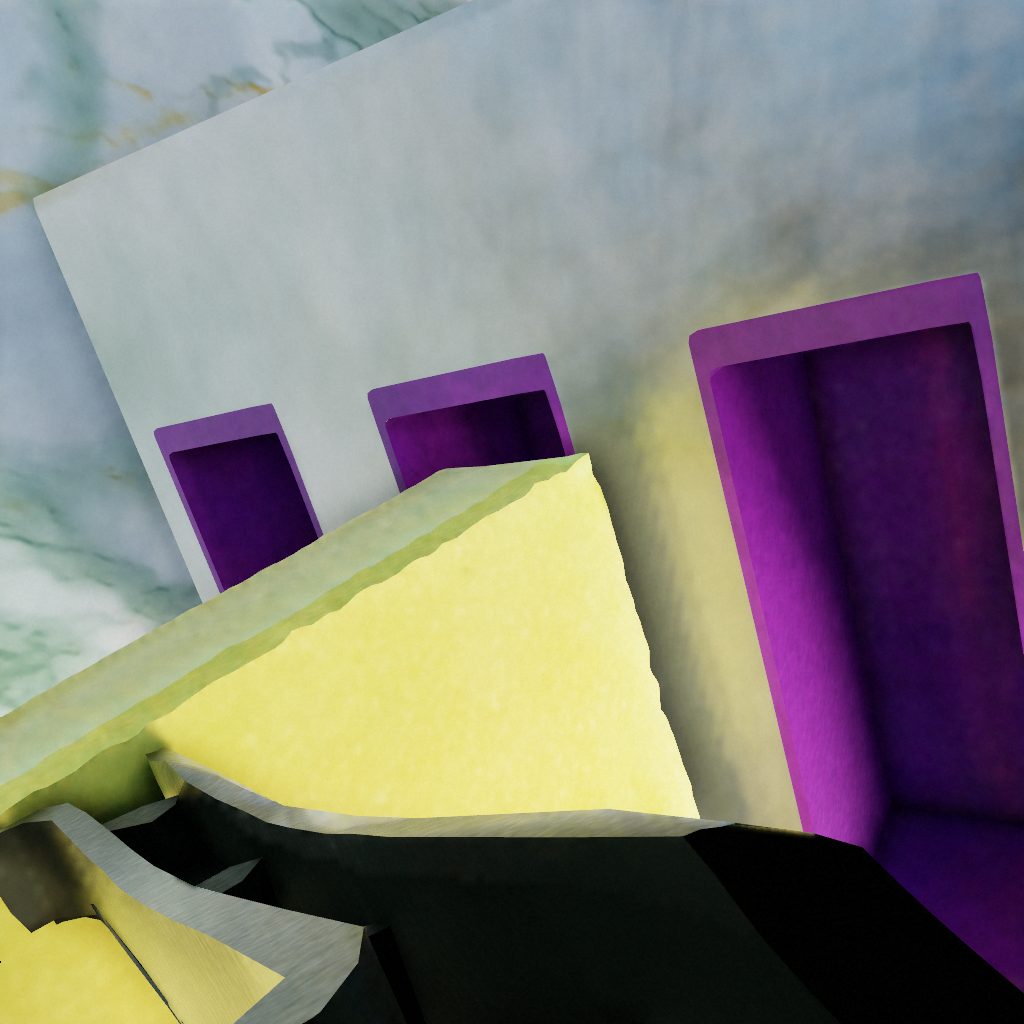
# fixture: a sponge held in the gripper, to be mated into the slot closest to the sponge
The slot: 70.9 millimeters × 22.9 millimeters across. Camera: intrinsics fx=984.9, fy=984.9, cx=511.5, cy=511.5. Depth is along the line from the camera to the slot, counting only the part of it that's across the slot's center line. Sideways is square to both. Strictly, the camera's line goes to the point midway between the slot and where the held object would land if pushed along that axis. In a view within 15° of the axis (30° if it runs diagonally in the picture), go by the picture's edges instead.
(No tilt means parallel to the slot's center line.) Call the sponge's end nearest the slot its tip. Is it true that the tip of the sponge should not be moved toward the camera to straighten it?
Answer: Yes

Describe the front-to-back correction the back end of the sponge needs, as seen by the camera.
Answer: Leaning toward the camera

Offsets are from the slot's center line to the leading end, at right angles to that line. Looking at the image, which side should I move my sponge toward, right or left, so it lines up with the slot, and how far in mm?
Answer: Left, 9.1 mm

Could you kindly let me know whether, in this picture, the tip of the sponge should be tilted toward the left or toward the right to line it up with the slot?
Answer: The tip should be tilted toward the left.

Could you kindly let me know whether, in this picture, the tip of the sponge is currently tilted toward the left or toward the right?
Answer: The tip is tilted toward the right.
